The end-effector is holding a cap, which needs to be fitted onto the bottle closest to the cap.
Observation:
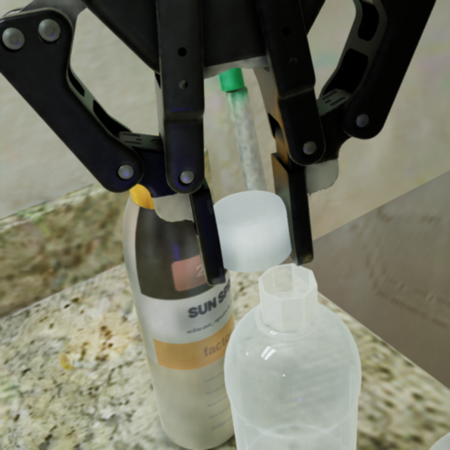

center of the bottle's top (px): (287, 281)
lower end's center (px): (253, 251)
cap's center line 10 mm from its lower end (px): (249, 227)
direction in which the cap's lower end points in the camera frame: [0.15, 0.88, 0.46]
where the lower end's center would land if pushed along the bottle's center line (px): (256, 289)

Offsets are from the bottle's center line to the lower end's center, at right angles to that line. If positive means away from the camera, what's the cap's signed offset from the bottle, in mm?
-4.0 mm

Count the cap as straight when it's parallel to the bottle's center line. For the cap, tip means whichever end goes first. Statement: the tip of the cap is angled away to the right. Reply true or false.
true

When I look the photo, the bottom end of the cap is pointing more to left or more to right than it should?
right

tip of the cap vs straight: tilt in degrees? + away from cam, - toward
-6°

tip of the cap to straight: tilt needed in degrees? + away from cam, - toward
+6°
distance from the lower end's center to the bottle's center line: 12.7 mm
